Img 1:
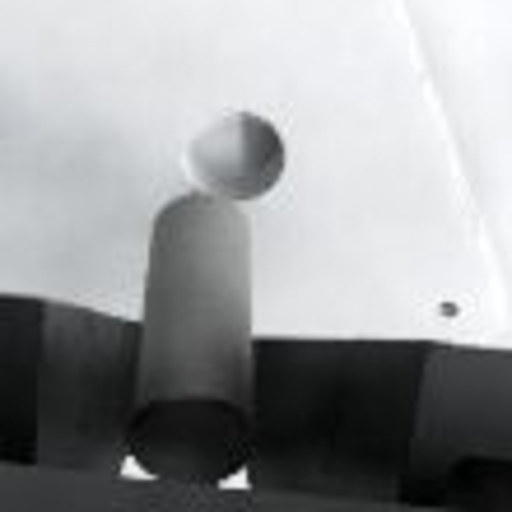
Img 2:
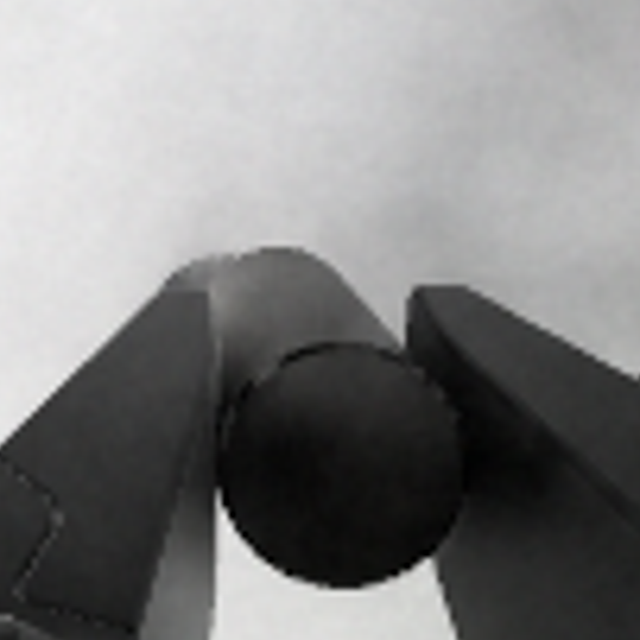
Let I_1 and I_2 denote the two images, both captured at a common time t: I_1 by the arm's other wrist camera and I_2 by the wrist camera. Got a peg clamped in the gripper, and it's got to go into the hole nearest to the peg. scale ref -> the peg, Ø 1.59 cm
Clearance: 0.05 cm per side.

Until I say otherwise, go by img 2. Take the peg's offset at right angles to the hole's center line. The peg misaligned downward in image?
No
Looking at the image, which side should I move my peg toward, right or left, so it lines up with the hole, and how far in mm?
Left, 5 mm
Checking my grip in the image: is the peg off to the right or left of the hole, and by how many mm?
Right, 5 mm
